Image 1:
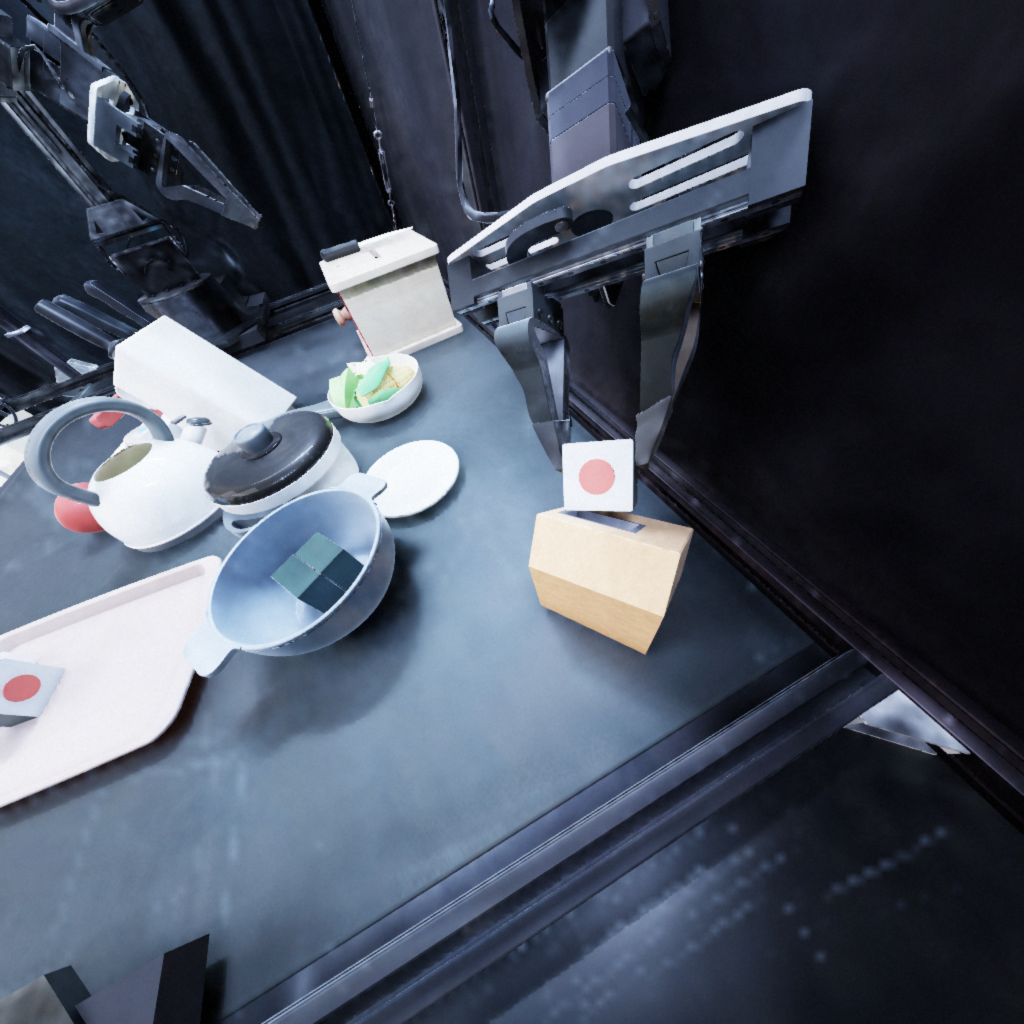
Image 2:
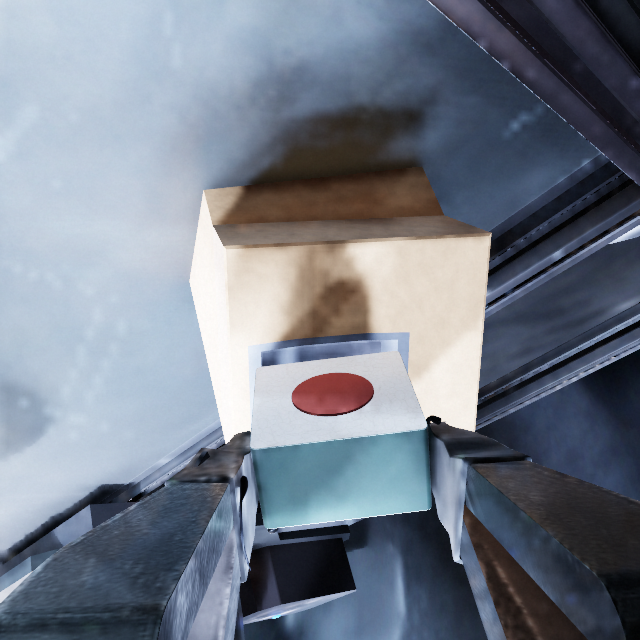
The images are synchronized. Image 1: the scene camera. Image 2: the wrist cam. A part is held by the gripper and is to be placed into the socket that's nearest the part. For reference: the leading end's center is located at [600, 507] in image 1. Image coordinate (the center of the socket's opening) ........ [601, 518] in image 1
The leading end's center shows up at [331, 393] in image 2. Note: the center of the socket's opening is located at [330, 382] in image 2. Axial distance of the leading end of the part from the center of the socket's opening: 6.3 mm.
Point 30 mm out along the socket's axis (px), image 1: [612, 464]
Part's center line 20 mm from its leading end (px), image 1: [600, 470]
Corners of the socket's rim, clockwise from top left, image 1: [563, 513], [578, 509], [639, 524], [629, 531]
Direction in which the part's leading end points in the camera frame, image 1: [0.07, 0.98, 0.19]
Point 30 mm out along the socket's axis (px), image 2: [365, 435]
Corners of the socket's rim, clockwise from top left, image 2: [260, 349], [398, 337], [395, 412], [263, 428]
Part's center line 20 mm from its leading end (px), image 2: [337, 437]
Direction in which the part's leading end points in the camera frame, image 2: [-0.05, -0.39, 0.92]
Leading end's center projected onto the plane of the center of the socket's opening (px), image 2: [325, 384]
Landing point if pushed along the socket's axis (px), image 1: [598, 518]

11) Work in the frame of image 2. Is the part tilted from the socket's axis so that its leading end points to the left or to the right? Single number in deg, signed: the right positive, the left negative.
11.2

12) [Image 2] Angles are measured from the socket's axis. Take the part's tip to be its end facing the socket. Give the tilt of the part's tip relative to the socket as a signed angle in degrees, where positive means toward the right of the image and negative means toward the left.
+11.2°

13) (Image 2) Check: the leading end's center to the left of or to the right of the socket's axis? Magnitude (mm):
Left, 1.5 mm

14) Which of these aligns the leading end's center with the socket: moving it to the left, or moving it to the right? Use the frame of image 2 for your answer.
Right

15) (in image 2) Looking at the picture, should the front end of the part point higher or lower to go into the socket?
lower

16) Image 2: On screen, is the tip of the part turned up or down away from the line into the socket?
up

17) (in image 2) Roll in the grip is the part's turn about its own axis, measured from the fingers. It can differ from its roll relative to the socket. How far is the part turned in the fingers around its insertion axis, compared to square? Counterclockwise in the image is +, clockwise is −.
4.7°

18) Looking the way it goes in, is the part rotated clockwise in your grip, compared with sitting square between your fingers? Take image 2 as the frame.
No

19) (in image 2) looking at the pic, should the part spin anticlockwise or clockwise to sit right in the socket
clockwise

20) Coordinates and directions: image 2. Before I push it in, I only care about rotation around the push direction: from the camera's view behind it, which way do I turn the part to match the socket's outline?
Clockwise

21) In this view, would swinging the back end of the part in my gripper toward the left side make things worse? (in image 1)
Yes

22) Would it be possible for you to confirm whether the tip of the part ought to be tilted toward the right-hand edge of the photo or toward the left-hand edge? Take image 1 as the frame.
It ought to be tilted toward the left-hand edge.
